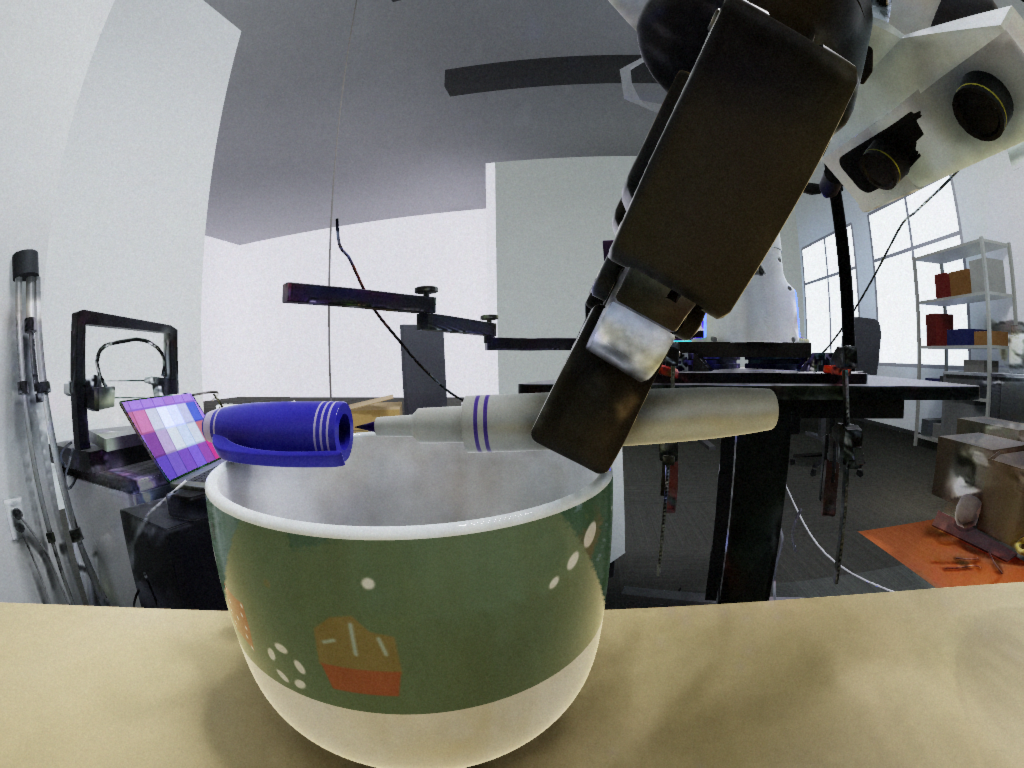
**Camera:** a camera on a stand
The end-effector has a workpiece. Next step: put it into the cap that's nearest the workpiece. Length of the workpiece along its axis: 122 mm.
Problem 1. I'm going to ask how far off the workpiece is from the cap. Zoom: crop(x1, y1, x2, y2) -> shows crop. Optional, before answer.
crop(310, 370, 450, 510)
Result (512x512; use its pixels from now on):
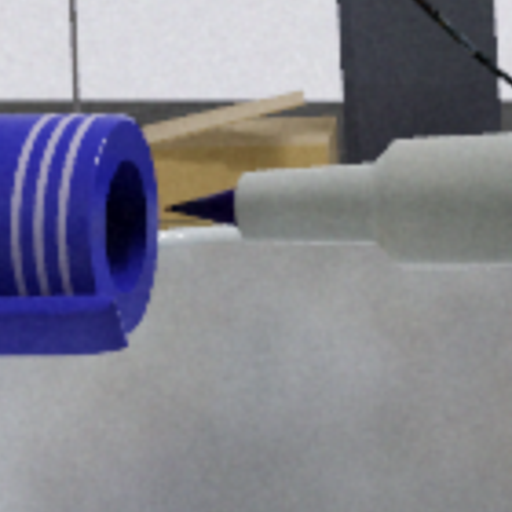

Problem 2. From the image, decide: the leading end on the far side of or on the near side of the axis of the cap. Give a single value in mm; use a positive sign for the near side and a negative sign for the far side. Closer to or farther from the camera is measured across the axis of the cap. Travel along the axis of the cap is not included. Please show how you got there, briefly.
Leading end at (159, 208), cap at (126, 226)
Gap along the axis ≈ 2.8 mm
Pushed straight in, it lands at (127, 207)
Its miss has a component of 0.2 px to the far side
Scale that way ≈ 3.85 px/mm
Offset = 0.2 / 3.85 = 0.1 mm
So: -0.1

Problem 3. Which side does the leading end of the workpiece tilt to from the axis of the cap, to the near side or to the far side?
Far side
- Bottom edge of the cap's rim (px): (125, 294)
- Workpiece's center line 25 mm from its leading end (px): (450, 202)
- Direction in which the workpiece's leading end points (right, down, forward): [-0.99, 0.05, 0.11]
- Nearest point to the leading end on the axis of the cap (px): (158, 227)
